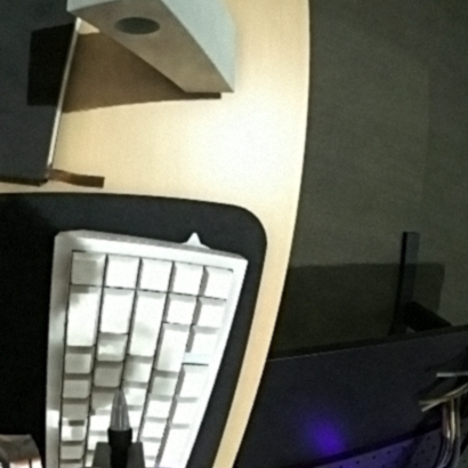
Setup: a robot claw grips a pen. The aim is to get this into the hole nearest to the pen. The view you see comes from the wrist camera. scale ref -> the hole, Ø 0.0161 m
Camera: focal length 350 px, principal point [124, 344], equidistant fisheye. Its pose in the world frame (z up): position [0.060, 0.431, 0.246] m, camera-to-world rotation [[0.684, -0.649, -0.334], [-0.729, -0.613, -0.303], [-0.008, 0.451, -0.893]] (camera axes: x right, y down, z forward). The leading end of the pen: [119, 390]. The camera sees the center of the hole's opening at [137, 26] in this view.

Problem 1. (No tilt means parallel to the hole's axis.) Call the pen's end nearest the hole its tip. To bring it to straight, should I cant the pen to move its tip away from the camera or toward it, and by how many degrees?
Tip toward the camera, 24°

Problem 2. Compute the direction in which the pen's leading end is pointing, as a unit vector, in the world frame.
[0.66, 0.64, -0.41]

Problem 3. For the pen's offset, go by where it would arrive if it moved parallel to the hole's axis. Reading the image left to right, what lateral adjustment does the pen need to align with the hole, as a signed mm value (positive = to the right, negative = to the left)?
+2.5 mm

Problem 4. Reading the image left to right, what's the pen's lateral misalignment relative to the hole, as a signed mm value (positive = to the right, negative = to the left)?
-2.5 mm

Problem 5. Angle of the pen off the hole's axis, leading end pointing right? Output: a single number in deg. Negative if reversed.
-2

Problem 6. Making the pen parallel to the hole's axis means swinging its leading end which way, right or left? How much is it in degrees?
2° right

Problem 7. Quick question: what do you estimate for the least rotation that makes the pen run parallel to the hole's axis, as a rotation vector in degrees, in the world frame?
[16, -18, -2]

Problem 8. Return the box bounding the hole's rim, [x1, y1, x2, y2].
[114, 17, 160, 34]

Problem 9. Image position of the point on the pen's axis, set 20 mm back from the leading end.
[120, 434]

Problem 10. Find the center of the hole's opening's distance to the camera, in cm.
14.2 cm

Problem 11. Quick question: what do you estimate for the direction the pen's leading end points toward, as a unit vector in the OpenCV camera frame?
[-0.01, -1.00, -0.05]

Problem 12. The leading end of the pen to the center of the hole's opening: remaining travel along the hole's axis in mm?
148.5 mm

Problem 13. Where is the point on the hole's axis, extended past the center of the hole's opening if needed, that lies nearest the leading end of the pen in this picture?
[125, 390]

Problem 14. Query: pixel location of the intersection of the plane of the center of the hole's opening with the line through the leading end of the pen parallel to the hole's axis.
[130, 25]
